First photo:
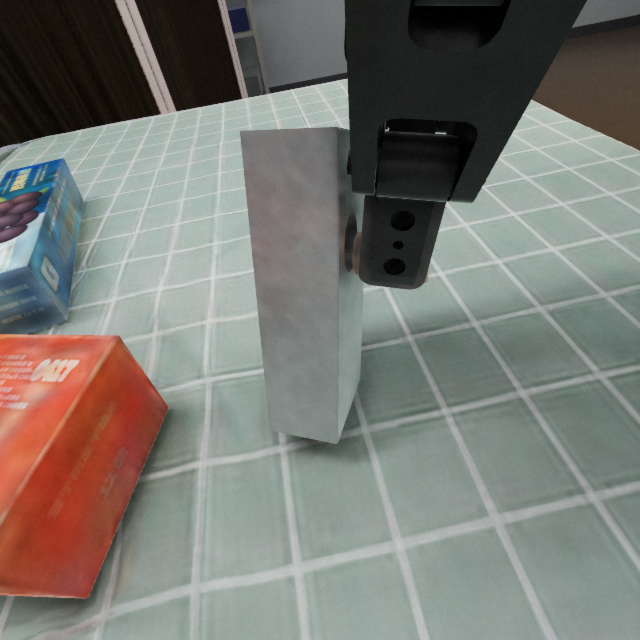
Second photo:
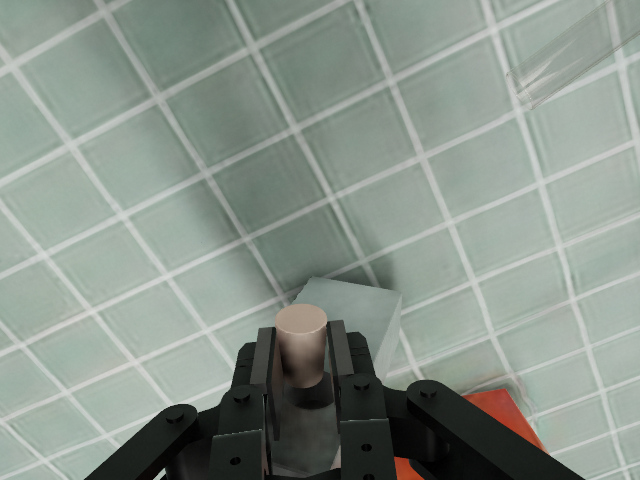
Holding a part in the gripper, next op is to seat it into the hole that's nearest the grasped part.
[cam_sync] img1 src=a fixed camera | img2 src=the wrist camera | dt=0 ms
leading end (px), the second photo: (303, 374)
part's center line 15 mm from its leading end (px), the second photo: (301, 343)
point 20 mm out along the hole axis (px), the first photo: (407, 245)
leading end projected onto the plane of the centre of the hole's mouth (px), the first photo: (354, 253)
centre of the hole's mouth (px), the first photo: (351, 242)

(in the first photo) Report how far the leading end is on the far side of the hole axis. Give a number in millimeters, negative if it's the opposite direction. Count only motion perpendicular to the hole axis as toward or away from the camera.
6.7

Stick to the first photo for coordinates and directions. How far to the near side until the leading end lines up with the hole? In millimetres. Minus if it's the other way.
6.7
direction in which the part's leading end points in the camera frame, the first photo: [-0.96, -0.09, 0.28]
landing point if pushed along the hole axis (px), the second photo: (303, 376)
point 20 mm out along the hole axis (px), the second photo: (310, 346)

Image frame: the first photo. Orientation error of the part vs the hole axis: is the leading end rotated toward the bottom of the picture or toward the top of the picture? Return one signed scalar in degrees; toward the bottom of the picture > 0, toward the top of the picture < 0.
1
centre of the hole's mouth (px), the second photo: (311, 388)
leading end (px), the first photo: (356, 253)

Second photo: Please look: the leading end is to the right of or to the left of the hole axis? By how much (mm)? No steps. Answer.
3.3 mm left

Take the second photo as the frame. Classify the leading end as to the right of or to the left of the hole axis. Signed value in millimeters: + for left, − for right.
3.3
